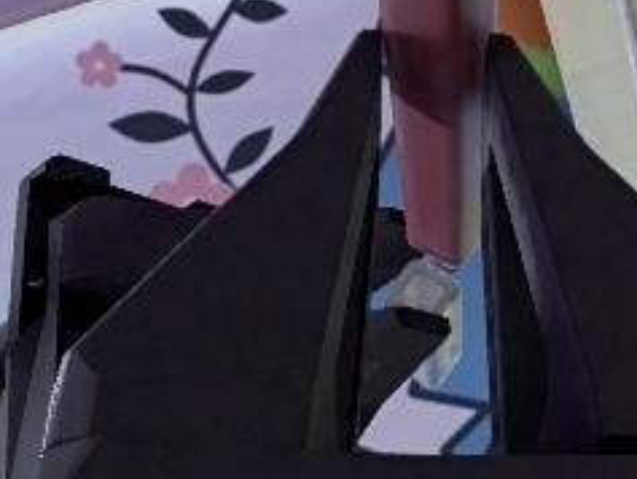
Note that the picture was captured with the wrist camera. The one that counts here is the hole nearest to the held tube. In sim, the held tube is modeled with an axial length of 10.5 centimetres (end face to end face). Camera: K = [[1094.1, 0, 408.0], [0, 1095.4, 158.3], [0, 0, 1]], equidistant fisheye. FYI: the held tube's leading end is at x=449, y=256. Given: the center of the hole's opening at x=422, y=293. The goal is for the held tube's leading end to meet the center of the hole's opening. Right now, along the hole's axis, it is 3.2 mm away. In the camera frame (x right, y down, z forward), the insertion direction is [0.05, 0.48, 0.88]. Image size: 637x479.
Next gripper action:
Shift the held tube 5.7 mm to the left and 6.2 mm nearer to the camera. Then slide it straight in.
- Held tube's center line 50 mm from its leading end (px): x=443, y=129
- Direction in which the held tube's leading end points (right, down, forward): [0.05, 0.47, 0.88]
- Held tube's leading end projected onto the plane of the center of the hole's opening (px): x=449, y=262
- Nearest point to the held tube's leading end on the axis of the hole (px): x=421, y=287
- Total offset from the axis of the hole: 8.4 mm
